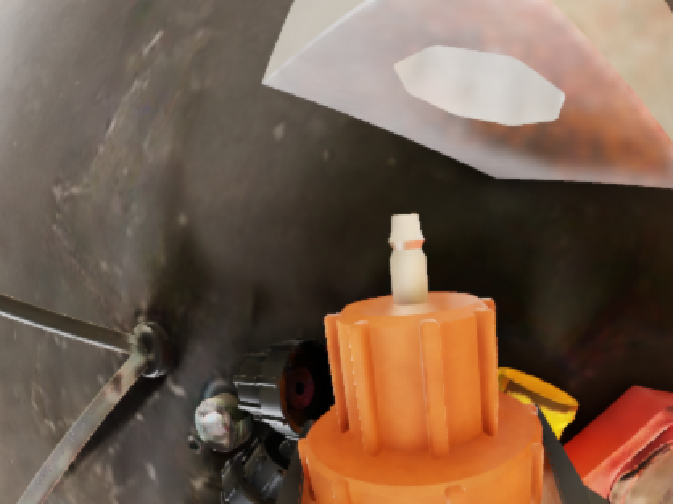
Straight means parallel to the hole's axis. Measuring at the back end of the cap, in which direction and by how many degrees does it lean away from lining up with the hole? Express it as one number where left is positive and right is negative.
-16.8°

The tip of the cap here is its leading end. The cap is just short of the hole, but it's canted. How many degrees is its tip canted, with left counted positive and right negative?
+16.8°

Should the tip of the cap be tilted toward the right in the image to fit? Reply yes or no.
yes

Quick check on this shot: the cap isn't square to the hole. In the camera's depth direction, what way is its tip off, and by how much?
Toward the camera, 2.6°

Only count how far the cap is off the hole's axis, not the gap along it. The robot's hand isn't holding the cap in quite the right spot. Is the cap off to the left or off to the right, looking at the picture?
It's off to the left.

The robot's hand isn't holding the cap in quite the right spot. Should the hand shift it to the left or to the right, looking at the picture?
It should shift it to the right.
